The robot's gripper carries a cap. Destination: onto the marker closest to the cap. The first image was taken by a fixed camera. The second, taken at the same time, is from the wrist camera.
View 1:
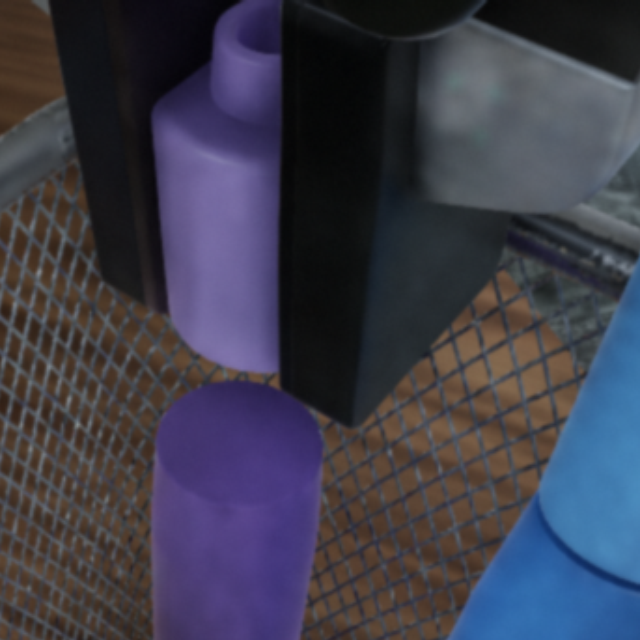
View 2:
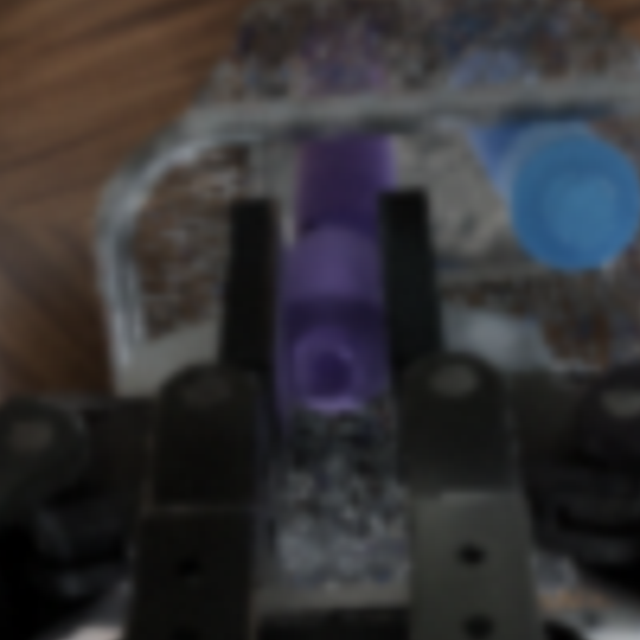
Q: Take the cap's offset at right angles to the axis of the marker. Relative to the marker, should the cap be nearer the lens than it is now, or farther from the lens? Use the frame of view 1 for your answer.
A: Nearer
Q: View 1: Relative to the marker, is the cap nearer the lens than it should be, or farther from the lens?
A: Farther
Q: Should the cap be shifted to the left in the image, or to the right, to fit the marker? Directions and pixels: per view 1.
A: It should be shifted to the left.
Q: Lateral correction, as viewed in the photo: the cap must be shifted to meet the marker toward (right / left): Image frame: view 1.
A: Left
